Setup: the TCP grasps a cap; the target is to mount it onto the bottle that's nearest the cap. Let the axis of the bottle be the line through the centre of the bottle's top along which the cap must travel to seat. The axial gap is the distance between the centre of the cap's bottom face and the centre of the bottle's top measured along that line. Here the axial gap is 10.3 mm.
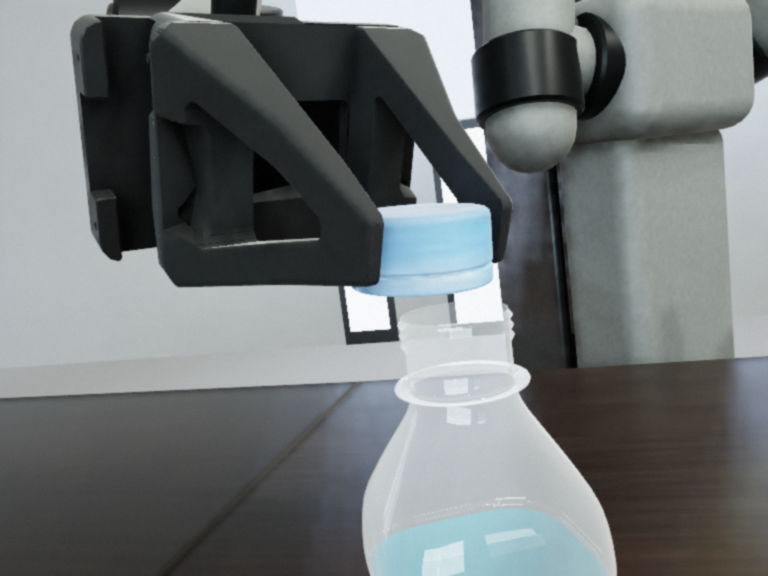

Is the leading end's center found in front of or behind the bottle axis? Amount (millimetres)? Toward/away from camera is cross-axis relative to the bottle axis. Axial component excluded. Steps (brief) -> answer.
Leading end at (421, 282), bottle at (453, 314)
Gap along the axis ≈ 10.3 mm
Pushed straight on, it lands at (427, 328)
Its miss has a component of 11.0 px toward the viewer
Scale that way ≈ 0.91 px/mm
Offset = 11.0 / 0.91 = 12.1 mm
=> In front, 12.1 mm
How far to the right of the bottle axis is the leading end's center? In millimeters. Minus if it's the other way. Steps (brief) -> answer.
Leading end at (421, 282), bottle at (453, 314)
Gap along the axis ≈ 10.3 mm
Pushed straight on, it lands at (427, 328)
Its miss has a component of 27.8 px to the left
Scale that way ≈ 4.43 px/mm
Offset = 27.8 / 4.43 = 6.3 mm
=> -6.3
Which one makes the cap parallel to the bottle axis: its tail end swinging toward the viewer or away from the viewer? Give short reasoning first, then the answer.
If it were straight, the cap would be seen about 81° from end-on
It's seen about 79° from end-on
Its tail end leans 81 - 79 = 2° toward the viewer, so its leading end points away from the viewer
=> Away
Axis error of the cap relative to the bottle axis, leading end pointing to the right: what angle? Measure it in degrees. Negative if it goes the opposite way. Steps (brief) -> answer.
Leading end at (421, 282)
10 mm back along its center line: (419, 236)
If it were straight, that would be at (416, 236)
The difference has a component of 3.0 px to the right
At about 4.69 px/mm, that's 3.0 / 4.69 = 0.6 mm
Its tail end leans asin(0.6 / 10) = 3° that way, so its leading end points to the left
=> -3
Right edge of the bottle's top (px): (511, 308)
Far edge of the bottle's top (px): (451, 304)
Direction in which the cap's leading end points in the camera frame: [0.07, 0.98, 0.20]
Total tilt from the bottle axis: 4°
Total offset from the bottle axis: 13.5 mm
